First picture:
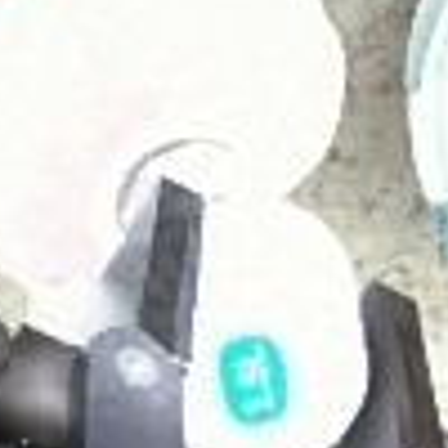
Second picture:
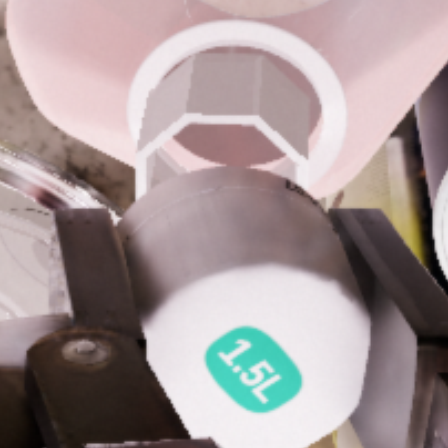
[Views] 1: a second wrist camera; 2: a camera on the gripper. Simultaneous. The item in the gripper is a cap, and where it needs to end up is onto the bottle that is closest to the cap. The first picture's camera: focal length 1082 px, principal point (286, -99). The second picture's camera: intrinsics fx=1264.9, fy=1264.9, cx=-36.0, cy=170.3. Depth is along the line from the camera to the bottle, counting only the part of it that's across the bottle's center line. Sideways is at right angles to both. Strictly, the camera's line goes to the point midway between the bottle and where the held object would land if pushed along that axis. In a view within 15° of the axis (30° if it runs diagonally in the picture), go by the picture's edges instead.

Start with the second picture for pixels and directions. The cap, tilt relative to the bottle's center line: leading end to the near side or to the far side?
far side
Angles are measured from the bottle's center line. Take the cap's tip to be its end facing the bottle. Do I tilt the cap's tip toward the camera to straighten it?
Yes.
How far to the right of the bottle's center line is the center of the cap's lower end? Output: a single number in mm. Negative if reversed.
1.0
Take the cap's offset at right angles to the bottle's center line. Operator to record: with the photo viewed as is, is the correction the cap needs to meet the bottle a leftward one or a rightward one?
Leftward
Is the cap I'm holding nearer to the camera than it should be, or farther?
It's farther than it should be.
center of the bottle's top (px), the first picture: (218, 258)
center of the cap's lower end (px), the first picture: (246, 294)
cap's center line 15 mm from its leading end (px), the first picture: (250, 352)
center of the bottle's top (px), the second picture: (219, 187)
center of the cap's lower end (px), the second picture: (219, 267)
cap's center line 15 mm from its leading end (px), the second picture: (241, 333)
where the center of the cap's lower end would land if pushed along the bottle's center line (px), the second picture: (225, 202)
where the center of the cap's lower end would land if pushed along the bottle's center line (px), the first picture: (220, 242)
